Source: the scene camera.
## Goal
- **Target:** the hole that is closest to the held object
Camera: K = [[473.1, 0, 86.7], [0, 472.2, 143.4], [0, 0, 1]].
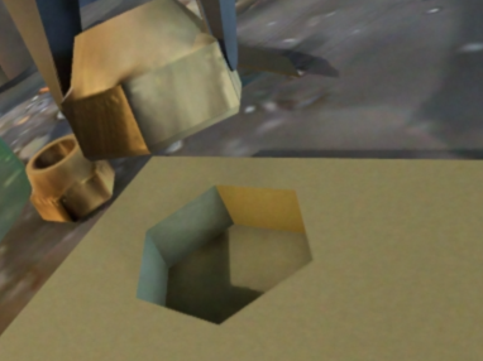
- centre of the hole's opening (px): (216, 243)
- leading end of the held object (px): (166, 126)
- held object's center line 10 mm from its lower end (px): (142, 67)
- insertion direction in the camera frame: [0.48, 0.79, 0.39]
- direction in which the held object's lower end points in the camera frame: [0.40, 0.90, 0.18]
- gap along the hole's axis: 24 mm
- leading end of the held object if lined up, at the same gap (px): (160, 135)
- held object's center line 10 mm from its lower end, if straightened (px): (139, 72)
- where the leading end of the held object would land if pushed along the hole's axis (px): (221, 232)
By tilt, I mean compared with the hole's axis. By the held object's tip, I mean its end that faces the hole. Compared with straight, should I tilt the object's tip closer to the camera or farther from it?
Farther from the camera.
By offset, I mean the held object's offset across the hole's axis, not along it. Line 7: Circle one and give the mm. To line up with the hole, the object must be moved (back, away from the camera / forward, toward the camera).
Forward, toward the camera, 2 mm
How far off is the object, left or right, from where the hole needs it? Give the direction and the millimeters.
2 mm right
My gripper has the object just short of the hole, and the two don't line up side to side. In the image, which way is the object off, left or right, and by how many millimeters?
Right, 2 mm
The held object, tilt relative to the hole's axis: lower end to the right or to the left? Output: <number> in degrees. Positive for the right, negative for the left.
-5
